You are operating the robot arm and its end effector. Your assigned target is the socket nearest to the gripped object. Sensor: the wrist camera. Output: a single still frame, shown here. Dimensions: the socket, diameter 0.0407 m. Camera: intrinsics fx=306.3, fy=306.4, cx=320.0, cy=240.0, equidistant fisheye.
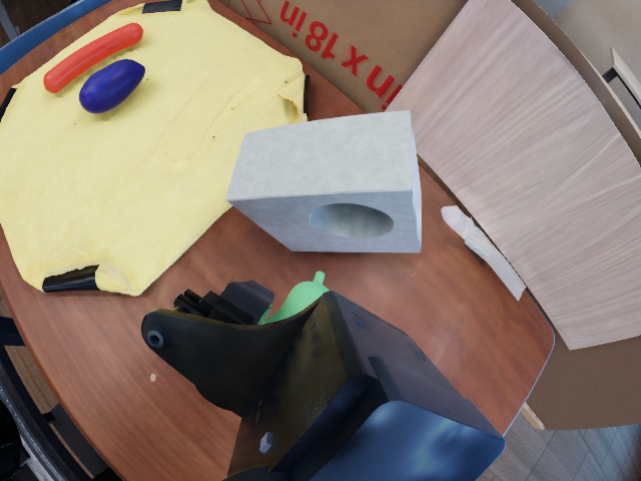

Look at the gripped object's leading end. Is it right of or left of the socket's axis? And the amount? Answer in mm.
11 mm left
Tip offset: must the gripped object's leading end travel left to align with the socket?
no
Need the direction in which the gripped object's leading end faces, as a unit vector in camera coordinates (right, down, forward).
[0.31, -0.86, 0.41]
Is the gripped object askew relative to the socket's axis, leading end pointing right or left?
right
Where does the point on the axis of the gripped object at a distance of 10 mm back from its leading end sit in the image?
(314, 292)
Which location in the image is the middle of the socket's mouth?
(351, 222)
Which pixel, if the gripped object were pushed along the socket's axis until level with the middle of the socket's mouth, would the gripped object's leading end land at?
(327, 223)
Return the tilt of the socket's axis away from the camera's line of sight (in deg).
67
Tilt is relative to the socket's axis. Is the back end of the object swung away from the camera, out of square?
No
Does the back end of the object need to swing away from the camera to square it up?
Yes
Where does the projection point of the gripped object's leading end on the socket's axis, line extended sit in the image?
(345, 272)
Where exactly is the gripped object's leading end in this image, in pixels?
(321, 272)
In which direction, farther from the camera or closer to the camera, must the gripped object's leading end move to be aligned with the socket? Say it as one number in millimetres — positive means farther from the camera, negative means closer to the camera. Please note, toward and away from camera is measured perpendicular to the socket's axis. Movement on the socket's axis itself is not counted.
-5
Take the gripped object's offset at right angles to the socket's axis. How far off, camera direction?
5 mm too far from the camera.
